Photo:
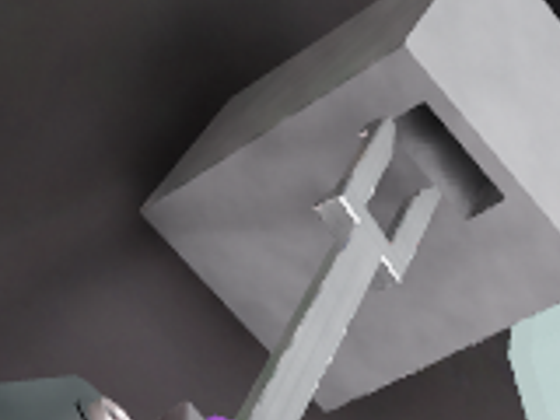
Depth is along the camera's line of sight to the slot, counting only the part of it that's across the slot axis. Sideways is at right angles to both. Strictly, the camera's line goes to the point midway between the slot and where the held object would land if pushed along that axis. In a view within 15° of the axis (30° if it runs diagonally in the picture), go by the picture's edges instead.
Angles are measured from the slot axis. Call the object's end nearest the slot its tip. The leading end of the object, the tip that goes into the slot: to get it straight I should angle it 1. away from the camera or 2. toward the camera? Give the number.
2

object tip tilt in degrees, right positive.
-3

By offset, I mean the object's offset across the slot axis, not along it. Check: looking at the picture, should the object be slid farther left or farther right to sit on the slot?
Farther right

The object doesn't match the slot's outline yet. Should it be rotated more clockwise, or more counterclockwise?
It should be rotated more counterclockwise.
